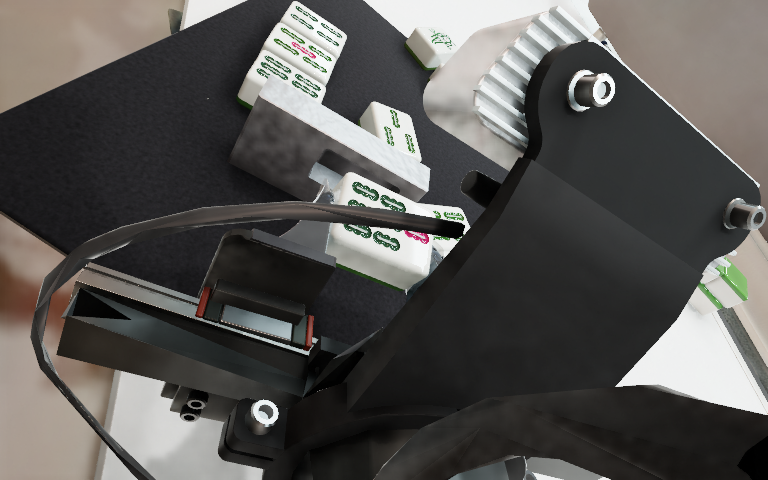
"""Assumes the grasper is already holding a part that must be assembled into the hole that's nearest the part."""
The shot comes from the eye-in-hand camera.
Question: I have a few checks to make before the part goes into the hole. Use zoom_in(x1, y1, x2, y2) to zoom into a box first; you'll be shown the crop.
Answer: zoom_in(160, 0, 510, 350)
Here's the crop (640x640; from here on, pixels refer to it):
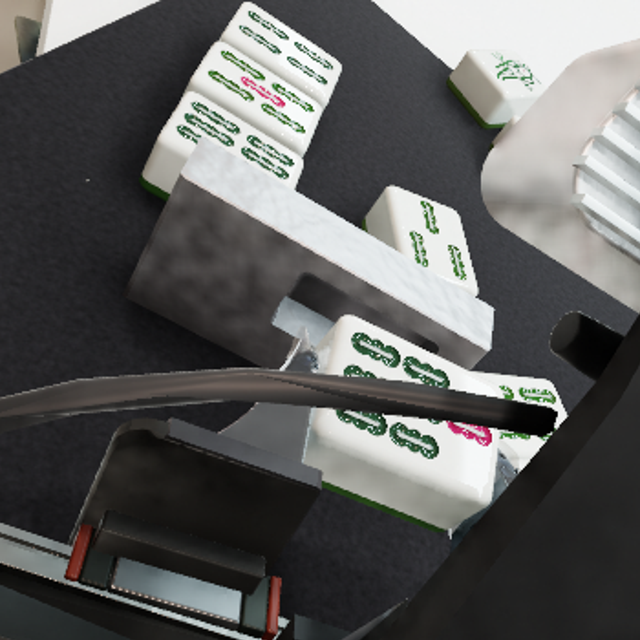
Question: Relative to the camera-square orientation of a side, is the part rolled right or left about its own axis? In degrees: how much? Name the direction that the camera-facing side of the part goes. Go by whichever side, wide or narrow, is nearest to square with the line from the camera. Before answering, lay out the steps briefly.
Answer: Across its leading end, its midline runs from [325, 331] to [482, 405]
Square to the camera, that would run from [317, 352] to [496, 387]
So it's rolled about 23° right
So: 23° right
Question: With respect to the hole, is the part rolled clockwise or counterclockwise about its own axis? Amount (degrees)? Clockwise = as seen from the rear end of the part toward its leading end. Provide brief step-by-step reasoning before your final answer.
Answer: Across its leading end, its midline runs from [325, 331] to [482, 405]
Matched to the hole, that would run from [326, 331] to [481, 405]
So it's rolled about 0°
So: 0°
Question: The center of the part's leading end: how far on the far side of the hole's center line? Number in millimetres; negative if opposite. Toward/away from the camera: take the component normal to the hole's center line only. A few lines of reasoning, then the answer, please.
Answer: Leading end at [406, 369], hole at [354, 334]
Gap along the axis ≈ 37.0 mm
Pushed straight in, it lands at [424, 276]
Its miss has a component of 72.4 px closer to the camera
Scale that way ≈ 2.8 px/mm
Offset = 72.4 / 2.8 = 25.9 mm
So: -25.9
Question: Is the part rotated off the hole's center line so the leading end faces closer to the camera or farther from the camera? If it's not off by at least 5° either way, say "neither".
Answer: Closer
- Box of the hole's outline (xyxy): [267, 269, 442, 392]
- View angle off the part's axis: 54°
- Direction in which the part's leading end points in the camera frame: [0.15, -0.84, 0.52]
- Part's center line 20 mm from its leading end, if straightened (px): [395, 430]
